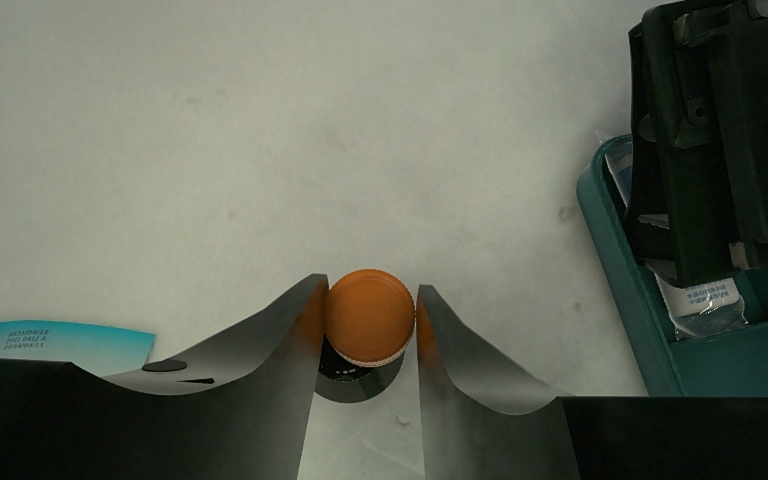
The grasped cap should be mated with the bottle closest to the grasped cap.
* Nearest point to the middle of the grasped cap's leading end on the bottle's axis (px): (341, 333)
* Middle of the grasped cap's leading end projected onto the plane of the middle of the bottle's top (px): (370, 322)
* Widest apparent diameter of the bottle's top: 74 px
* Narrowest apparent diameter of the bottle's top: 71 px

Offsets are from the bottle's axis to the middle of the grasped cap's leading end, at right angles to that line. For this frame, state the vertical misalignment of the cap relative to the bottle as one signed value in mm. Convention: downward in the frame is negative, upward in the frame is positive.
+4.0 mm

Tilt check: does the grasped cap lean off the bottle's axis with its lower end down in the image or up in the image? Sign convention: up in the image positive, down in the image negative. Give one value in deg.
0
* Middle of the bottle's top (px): (341, 334)
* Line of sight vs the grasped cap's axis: 8°
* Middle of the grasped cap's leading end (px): (370, 321)
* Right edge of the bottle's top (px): (377, 334)
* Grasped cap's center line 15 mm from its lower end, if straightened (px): (368, 314)
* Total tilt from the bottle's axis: 0°
